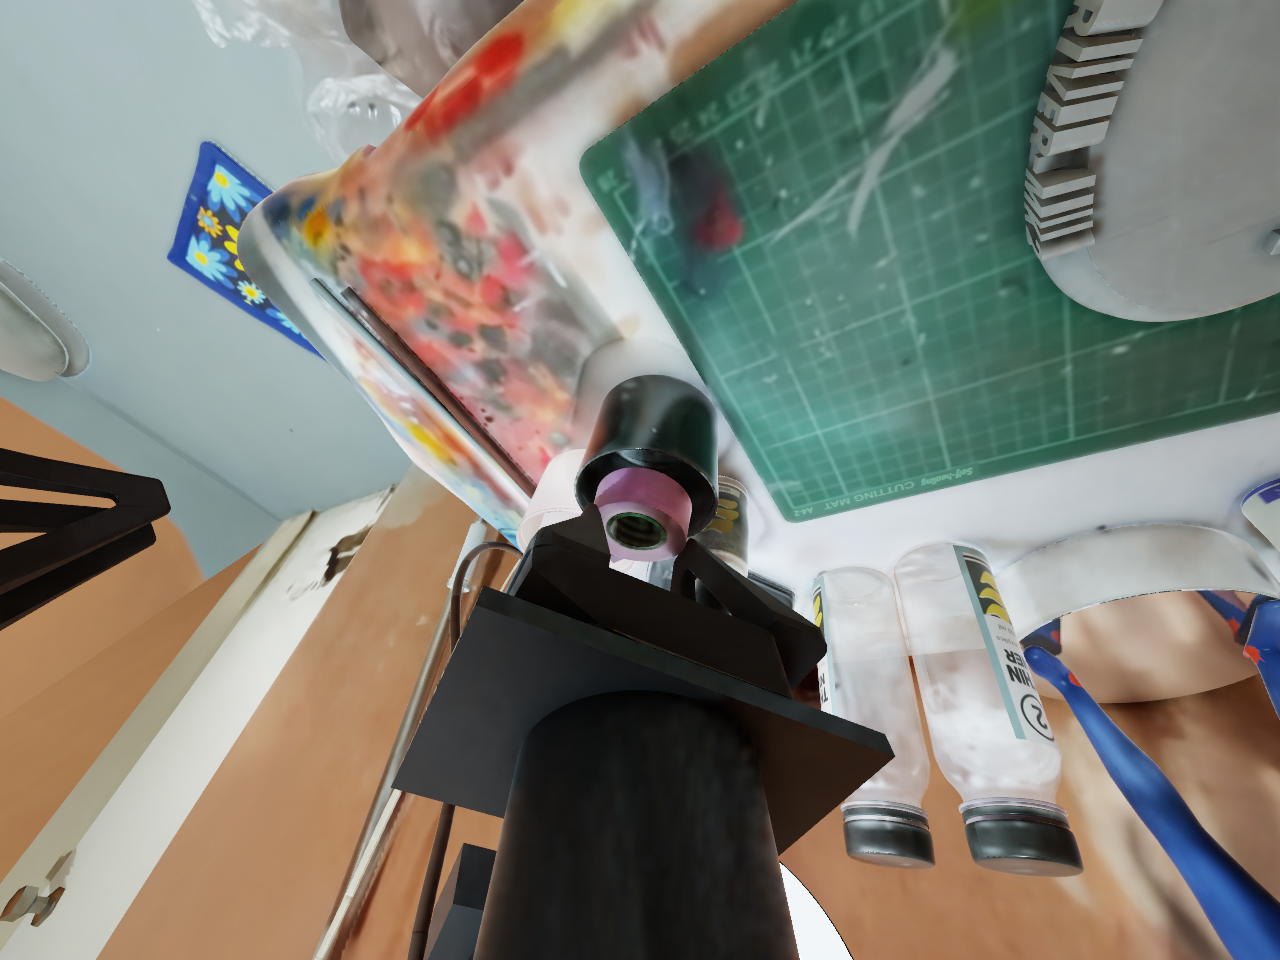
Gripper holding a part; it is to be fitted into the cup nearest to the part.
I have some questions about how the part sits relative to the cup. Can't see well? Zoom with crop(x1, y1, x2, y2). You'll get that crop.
crop(510, 340, 770, 600)
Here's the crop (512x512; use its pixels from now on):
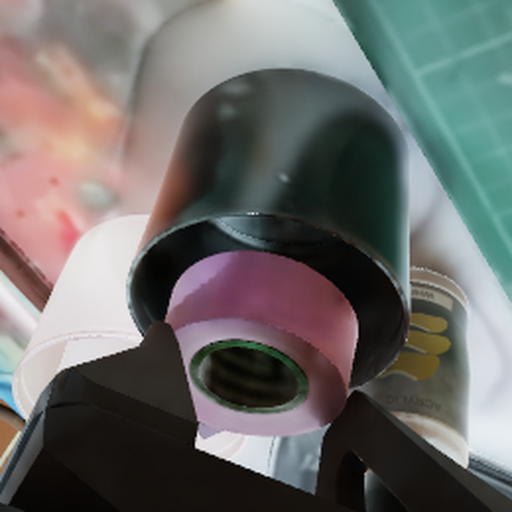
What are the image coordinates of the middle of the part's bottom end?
(263, 316)
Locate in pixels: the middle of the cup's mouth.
(265, 316)
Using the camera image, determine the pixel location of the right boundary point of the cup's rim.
(401, 340)
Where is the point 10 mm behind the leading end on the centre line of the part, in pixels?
(255, 351)
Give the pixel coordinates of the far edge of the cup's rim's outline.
(251, 395)
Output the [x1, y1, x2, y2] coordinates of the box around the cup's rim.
[131, 217, 404, 397]
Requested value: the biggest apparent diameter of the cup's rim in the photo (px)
277
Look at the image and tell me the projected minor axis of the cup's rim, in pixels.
176
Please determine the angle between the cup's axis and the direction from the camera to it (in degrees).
50.3
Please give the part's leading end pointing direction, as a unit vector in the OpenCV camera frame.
[0.17, -0.74, 0.66]
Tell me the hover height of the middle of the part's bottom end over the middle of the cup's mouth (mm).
4.4
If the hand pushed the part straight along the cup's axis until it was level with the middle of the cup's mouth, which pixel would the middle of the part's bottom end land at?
(266, 301)
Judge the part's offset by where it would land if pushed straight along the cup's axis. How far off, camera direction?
5.2 mm too close to the camera.
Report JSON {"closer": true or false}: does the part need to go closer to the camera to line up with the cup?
{"closer": false}
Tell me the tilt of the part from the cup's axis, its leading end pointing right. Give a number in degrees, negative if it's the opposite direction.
+1.6
